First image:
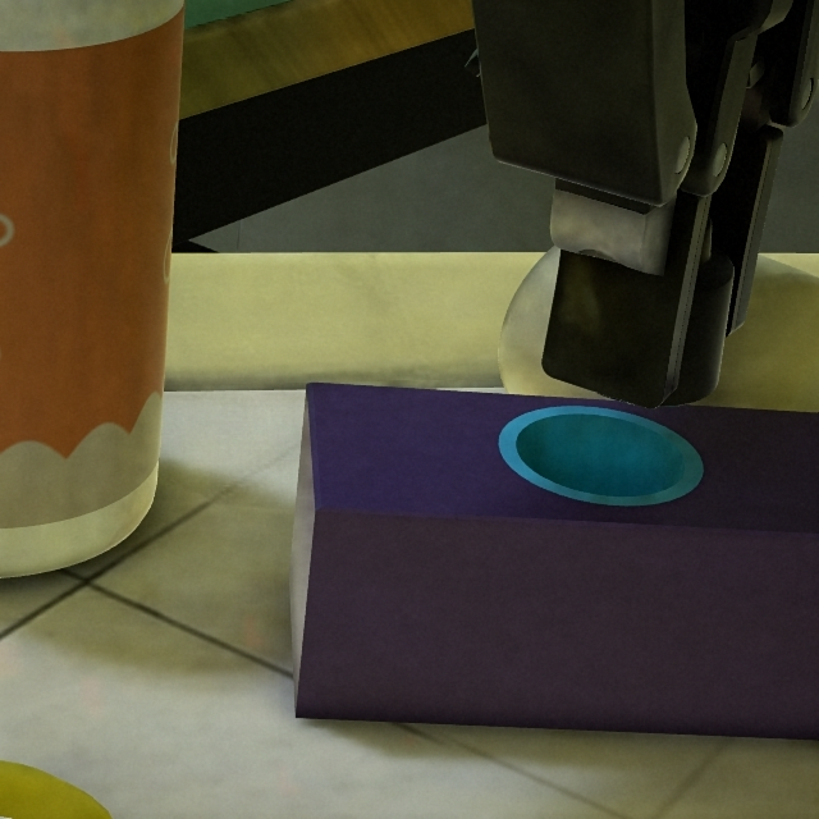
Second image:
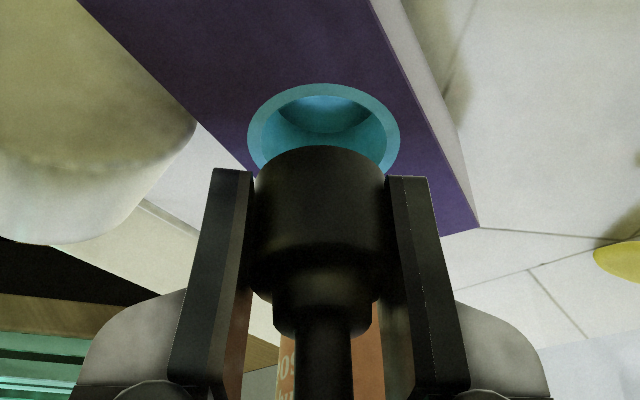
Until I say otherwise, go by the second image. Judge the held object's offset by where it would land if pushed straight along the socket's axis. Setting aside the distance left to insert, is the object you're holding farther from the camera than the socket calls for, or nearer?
Nearer

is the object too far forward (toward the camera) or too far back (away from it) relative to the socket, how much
too far forward, 4.3 mm

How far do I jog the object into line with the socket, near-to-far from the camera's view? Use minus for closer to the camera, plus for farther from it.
+4.3 mm
